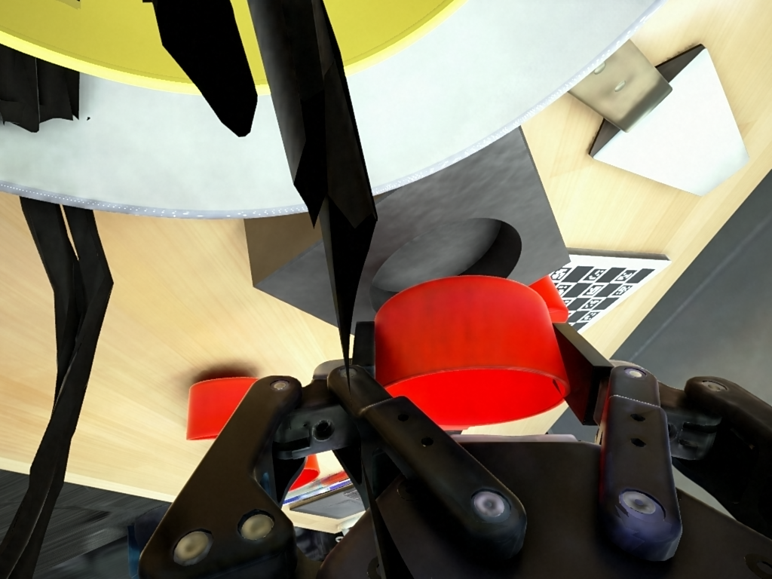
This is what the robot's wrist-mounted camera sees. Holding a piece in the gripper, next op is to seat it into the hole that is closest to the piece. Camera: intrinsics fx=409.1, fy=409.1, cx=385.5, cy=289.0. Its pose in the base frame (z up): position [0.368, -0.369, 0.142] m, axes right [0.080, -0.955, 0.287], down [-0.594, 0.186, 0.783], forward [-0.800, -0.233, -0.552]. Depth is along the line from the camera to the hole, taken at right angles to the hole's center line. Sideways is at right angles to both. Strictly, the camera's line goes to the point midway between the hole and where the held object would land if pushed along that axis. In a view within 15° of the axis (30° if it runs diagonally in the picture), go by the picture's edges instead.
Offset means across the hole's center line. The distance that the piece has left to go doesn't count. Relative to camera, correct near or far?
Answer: Far
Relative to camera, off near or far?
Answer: Near
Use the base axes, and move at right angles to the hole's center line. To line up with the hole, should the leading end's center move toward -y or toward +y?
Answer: -y
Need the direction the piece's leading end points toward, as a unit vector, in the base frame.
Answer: [0.08, -0.28, -0.96]
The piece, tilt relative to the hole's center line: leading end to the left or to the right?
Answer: right
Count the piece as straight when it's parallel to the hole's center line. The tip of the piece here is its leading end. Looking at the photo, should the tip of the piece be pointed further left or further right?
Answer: It should be pointed further left.
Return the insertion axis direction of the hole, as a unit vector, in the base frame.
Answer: [0.00, 0.00, -1.00]
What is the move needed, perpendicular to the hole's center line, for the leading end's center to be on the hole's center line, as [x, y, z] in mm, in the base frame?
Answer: [-9.2, -8.1, 0.0]
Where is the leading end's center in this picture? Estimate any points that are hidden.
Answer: (457, 319)
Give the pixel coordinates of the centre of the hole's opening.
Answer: (446, 277)
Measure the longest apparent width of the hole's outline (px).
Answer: 164 px
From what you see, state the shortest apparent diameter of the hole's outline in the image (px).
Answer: 86 px
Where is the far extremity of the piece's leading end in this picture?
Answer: (472, 350)
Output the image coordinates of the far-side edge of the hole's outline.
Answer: (461, 310)
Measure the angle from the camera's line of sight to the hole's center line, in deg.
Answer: 58°
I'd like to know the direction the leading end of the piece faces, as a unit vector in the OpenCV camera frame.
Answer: [-0.01, -0.85, 0.53]
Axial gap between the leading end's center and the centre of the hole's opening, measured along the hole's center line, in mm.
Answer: 28.2 mm
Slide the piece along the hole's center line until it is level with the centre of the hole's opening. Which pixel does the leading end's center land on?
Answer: (434, 268)
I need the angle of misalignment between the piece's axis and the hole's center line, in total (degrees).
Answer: 17°
